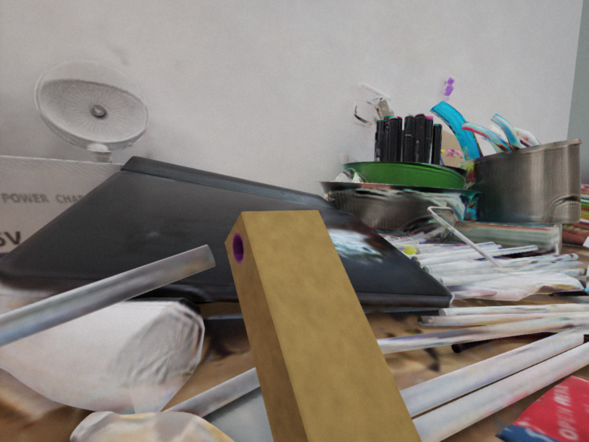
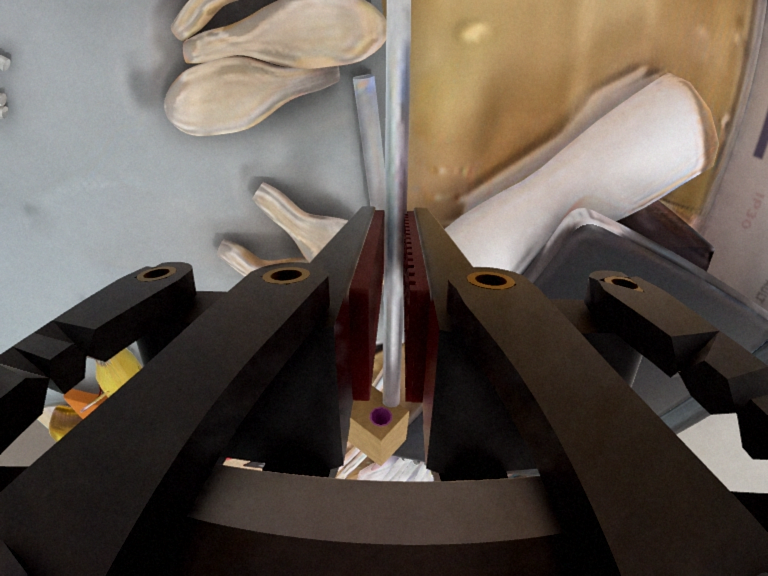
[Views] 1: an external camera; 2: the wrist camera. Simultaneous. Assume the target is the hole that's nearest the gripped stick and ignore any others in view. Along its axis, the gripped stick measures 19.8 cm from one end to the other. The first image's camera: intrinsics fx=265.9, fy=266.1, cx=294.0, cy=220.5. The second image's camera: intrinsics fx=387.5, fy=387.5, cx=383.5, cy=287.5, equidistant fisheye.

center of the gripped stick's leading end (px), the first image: (211, 255)
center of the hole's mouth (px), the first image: (238, 248)
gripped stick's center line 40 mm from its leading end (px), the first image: (44, 314)
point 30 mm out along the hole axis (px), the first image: (120, 260)
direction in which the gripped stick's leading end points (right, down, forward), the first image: [0.84, -0.29, 0.46]
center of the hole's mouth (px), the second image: (380, 416)
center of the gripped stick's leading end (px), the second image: (391, 401)
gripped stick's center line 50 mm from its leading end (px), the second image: (393, 293)
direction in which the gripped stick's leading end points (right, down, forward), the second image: [-0.01, 0.89, 0.45]
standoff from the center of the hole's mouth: 7 mm
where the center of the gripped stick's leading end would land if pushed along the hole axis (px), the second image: (390, 409)
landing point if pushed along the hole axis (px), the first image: (232, 252)
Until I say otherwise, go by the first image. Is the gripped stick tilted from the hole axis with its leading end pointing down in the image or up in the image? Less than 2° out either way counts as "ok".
up
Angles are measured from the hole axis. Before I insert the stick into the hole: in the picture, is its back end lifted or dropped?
Dropped
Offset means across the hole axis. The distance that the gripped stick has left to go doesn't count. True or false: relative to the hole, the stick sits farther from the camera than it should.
True
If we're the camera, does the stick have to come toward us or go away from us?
toward us
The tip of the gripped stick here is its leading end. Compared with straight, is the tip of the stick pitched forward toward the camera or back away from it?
The tip is pitched forward toward the camera.
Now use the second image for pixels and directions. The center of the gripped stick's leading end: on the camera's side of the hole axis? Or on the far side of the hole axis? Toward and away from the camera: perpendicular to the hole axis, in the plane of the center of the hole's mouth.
far side
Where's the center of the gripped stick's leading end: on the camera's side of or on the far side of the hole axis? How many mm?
far side, 3 mm
